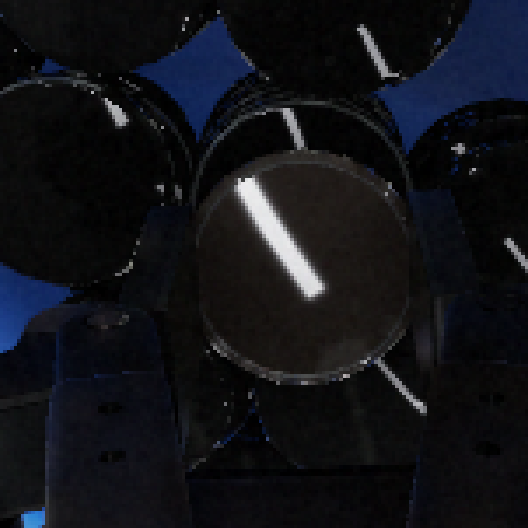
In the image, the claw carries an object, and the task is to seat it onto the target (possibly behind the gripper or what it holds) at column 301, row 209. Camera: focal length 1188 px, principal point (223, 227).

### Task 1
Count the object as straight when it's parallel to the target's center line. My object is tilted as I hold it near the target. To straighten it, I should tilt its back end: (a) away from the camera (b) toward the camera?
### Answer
a

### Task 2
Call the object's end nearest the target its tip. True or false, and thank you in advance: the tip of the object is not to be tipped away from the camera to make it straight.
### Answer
True

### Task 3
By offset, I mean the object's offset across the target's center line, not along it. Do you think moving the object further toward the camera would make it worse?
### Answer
No

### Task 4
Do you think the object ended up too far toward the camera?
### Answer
No
